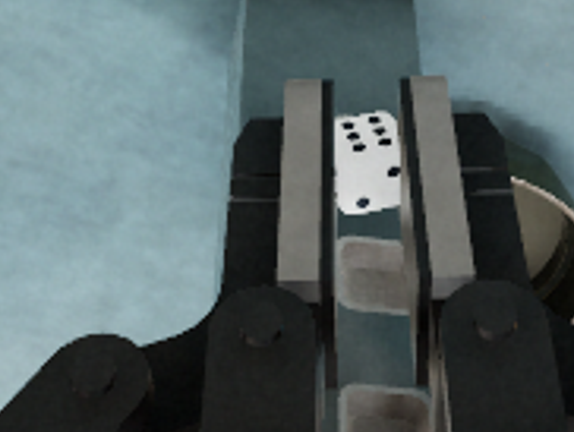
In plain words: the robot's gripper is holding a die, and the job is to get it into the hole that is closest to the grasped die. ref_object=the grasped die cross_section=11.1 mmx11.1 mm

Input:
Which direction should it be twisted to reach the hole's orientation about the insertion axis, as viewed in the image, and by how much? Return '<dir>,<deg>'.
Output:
clockwise,14
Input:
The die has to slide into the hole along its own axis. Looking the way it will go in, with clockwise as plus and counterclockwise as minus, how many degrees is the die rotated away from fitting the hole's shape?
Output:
-14°
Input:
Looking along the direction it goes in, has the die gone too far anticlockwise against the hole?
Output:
Yes
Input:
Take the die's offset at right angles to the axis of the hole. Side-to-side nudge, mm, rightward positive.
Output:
6.0 mm
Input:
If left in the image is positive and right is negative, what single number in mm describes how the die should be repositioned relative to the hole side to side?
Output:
-6.0 mm
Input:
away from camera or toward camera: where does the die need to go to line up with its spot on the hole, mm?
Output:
away from camera, 4.3 mm
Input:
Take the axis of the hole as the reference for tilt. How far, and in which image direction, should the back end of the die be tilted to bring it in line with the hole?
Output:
14° to the right
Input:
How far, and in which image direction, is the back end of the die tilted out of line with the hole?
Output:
14° to the left
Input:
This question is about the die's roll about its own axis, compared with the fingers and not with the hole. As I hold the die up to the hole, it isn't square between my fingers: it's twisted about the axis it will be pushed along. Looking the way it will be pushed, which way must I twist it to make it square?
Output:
Clockwise
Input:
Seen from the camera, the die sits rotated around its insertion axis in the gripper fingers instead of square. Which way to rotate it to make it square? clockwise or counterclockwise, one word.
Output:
clockwise
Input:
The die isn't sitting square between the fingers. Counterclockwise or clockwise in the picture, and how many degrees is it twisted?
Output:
Counterclockwise, 15°
